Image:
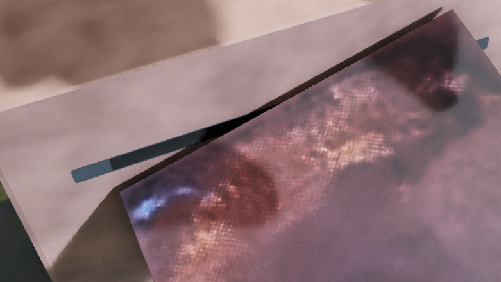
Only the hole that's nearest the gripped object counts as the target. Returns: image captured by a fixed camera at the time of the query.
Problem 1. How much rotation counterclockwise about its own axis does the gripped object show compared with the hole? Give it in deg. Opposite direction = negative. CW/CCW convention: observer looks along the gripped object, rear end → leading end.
17.2

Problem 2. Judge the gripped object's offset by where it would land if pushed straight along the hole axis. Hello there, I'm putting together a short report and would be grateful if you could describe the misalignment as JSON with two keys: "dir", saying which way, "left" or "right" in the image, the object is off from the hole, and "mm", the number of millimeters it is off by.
{"dir": "left", "mm": 1.3}

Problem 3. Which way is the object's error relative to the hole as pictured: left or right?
Left

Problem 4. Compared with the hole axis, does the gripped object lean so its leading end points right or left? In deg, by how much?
0.1° left

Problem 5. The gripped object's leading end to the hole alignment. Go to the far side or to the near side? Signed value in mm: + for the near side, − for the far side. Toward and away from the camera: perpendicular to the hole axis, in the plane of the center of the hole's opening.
-5.8

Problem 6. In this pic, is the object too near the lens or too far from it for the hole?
Too near
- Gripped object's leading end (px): [289, 99]
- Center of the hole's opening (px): [298, 104]
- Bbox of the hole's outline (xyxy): [108, 45, 462, 170]
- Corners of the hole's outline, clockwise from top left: [108, 159], [462, 45], [460, 56], [112, 170]
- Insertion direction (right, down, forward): [-0.41, -0.66, 0.63]
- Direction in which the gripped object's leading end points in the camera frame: [-0.41, -0.65, 0.64]
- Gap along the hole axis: 2.3 mm
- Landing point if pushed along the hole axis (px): [285, 91]
